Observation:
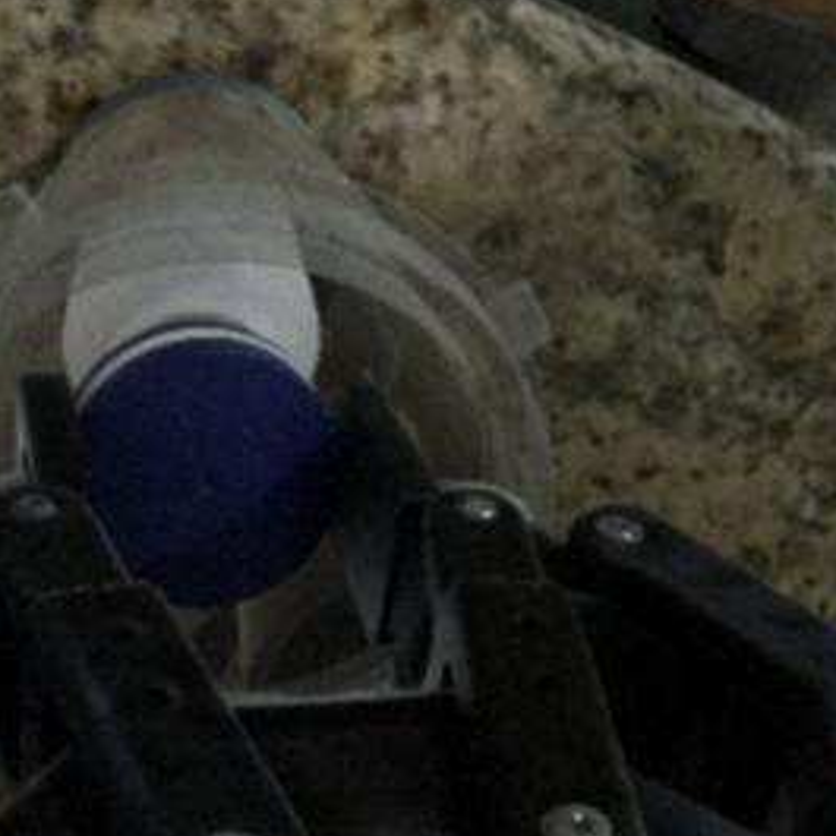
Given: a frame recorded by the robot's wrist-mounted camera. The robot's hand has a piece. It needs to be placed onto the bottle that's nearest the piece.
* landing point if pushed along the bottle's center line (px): (189, 347)
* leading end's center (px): (193, 451)
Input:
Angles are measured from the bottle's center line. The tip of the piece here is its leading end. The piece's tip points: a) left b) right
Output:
a
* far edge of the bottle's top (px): (197, 469)
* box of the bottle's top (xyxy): [106, 310, 282, 469]
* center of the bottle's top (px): (194, 392)
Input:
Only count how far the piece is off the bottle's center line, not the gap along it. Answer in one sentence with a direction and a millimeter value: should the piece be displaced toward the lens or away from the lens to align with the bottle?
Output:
It should be displaced 8.8 mm away from the lens.
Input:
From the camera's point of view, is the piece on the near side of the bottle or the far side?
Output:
The near side.
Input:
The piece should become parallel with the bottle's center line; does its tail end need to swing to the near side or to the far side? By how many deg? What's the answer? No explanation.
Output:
far side, 9°
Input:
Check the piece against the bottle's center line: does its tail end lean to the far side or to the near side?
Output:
near side
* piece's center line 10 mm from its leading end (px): (204, 475)
